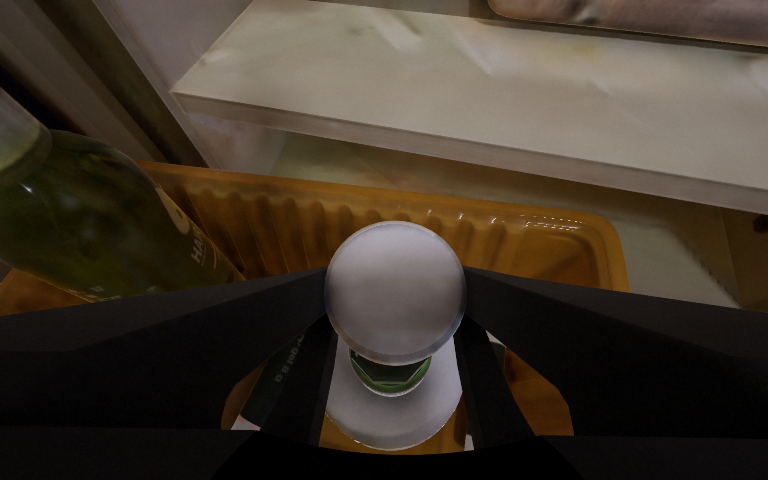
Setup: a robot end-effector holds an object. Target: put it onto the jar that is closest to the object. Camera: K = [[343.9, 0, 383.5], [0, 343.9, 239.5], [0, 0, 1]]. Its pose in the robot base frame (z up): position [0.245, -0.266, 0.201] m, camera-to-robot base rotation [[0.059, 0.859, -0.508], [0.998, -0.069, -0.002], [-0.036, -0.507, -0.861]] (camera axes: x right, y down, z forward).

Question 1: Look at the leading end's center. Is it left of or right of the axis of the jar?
right
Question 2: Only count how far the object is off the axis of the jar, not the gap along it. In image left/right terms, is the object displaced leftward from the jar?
No
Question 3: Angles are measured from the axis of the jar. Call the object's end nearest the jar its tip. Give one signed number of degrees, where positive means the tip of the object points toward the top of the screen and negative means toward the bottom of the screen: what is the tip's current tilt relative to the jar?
7
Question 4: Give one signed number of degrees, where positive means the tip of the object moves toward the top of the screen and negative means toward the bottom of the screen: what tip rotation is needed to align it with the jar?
-7
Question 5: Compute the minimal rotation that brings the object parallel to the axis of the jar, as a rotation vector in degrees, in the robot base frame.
[0, -7, 0]
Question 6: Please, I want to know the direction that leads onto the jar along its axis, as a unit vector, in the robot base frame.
[0.00, 0.00, -1.00]
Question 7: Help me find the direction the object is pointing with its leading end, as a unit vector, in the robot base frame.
[-0.12, 0.00, -0.99]
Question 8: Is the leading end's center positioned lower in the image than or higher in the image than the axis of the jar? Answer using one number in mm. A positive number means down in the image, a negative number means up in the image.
-2.3
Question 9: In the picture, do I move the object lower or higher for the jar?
Move it lower in the picture.
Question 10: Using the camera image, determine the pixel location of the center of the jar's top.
(389, 340)
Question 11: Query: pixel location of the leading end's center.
(394, 295)
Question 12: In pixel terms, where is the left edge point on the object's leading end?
(328, 295)
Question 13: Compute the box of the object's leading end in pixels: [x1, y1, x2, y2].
[329, 234, 461, 365]
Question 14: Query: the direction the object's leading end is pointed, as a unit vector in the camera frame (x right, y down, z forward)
[0.03, 0.40, 0.92]
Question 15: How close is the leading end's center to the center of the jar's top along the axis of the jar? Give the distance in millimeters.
Can't tell exactly when looking along the axis: roughly 27 to 39 mm. A look from the side would settle it.
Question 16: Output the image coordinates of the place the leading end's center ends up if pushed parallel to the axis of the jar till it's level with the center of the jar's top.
(395, 333)
